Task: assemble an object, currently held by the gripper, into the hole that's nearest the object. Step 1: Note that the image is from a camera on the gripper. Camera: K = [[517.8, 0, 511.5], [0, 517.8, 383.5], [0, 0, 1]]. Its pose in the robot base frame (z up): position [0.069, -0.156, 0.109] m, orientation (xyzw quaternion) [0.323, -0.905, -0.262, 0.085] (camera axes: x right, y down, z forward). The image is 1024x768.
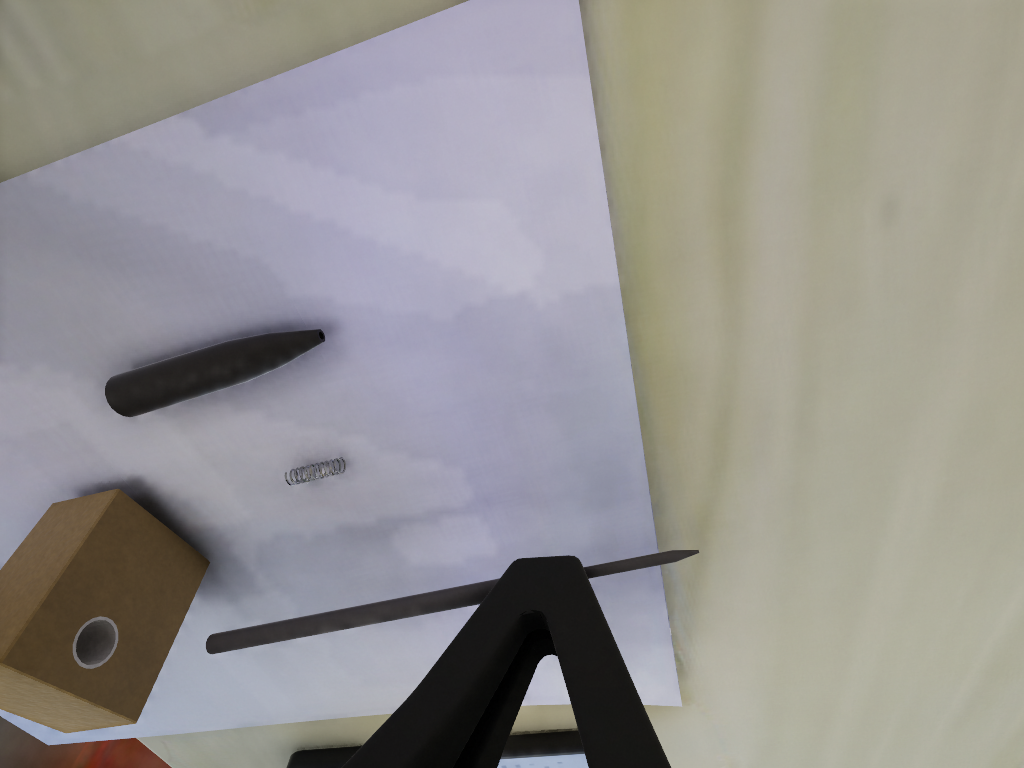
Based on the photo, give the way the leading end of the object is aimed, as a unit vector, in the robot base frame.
[0.57, 0.82, 0.02]

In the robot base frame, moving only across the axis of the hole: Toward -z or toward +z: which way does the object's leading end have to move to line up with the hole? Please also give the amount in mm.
-z, 2.1 mm

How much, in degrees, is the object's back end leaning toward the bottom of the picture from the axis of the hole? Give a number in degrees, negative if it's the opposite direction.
-1

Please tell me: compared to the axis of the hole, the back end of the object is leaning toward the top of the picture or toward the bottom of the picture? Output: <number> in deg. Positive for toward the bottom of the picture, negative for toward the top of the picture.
-1

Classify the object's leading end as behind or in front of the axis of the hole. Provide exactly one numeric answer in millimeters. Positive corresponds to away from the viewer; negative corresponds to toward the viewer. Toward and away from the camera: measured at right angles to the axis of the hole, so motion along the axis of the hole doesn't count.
2.6

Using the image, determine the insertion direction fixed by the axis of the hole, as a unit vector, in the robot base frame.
[0.58, 0.82, 0.00]

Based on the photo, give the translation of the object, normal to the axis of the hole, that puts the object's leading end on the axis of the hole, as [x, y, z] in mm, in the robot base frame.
[4.1, -2.9, -2.1]

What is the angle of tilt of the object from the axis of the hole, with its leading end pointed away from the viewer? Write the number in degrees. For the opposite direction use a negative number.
0

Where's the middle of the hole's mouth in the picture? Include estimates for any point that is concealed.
(96, 642)

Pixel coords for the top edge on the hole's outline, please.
(99, 619)

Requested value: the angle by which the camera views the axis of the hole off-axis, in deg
41°

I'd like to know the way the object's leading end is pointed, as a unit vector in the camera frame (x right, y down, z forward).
[-0.96, 0.24, 0.14]

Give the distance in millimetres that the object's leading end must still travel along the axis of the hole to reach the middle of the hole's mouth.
30.1 mm

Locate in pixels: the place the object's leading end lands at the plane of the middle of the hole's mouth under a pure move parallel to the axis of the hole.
(104, 661)

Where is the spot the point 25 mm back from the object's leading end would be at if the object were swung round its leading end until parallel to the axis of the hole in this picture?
(309, 628)
